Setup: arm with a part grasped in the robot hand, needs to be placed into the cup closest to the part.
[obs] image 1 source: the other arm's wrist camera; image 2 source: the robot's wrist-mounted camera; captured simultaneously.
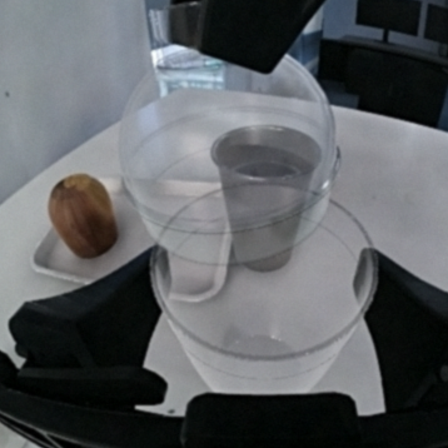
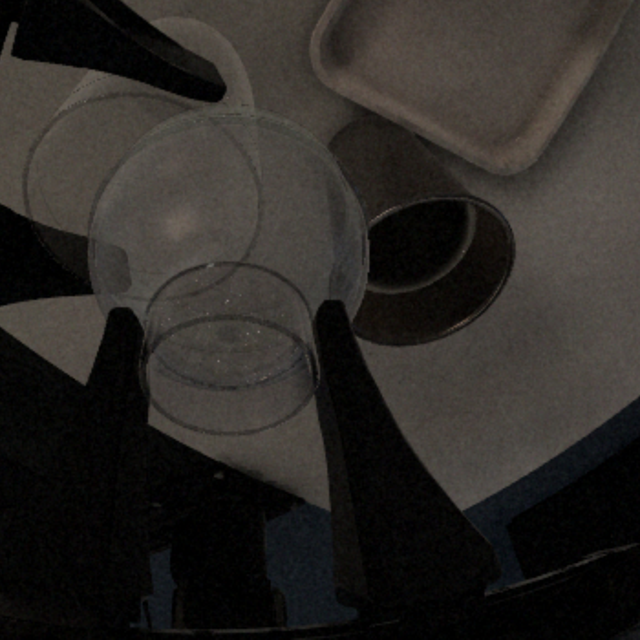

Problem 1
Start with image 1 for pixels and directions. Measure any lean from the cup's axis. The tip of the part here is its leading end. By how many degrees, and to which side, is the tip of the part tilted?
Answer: 4° to the right
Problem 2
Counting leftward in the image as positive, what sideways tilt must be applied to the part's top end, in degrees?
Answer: -4°
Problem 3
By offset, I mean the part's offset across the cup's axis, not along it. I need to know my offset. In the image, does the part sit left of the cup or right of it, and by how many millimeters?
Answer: Left of it, 11.8 mm
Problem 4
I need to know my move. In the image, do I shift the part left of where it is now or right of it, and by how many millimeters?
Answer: Right of it, 11.8 mm
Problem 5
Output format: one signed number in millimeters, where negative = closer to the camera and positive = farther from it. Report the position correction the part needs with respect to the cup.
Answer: -28.6
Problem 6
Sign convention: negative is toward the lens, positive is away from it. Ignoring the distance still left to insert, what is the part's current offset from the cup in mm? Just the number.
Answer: 28.6
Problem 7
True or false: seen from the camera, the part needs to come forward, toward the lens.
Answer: True
